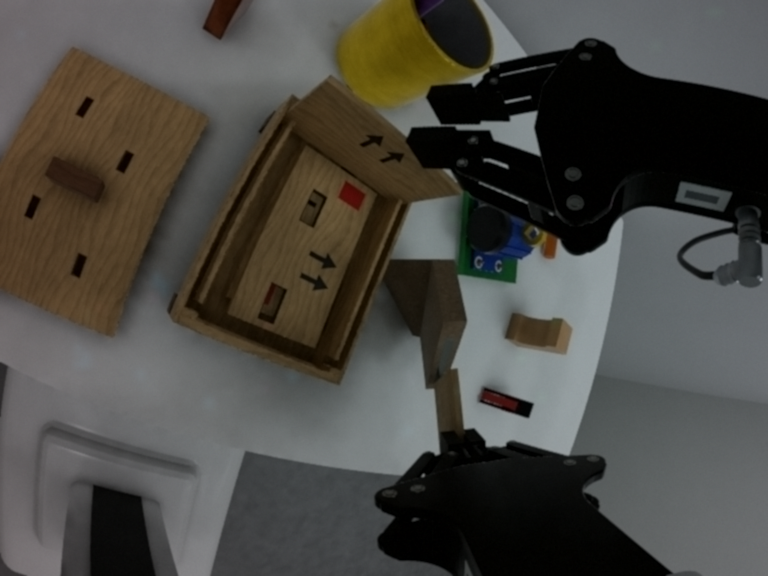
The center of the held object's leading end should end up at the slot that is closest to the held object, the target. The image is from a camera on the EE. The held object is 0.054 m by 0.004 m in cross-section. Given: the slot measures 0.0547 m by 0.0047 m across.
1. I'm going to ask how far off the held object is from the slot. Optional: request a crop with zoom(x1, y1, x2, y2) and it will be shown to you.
zoom(370, 310, 520, 460)
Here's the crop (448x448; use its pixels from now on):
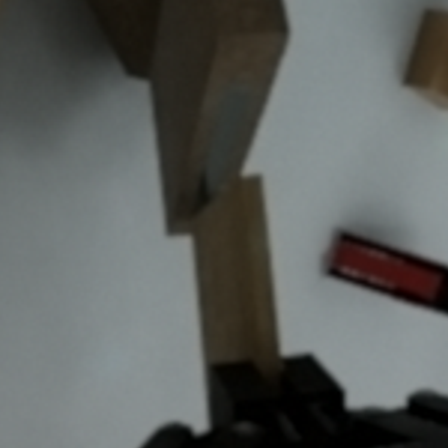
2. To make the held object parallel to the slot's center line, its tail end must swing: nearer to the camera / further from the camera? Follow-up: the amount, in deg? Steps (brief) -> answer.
If it were straight, the held object would be seen about 66° from end-on
It's seen about 82° from end-on
Its tail end leans 82 - 66 = 16° further from the camera, so its leading end points nearer to the camera
=> Nearer, 16°
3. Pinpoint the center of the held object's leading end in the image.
(222, 199)
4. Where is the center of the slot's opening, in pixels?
(218, 160)
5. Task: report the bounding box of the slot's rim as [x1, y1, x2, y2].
[190, 91, 251, 215]
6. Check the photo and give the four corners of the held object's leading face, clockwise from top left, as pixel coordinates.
(189, 220), (240, 175), (262, 173), (207, 218)
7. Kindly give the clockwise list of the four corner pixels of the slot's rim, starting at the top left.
(226, 92), (251, 91), (210, 214), (190, 215)
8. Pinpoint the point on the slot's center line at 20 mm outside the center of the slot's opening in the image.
(230, 251)
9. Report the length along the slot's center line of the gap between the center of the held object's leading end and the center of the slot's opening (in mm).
8.9 mm
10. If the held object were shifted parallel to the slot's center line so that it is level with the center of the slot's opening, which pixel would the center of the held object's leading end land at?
(216, 159)
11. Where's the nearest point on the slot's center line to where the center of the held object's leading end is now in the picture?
(223, 200)
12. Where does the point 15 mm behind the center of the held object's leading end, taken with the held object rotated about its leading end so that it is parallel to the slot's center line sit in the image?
(231, 269)
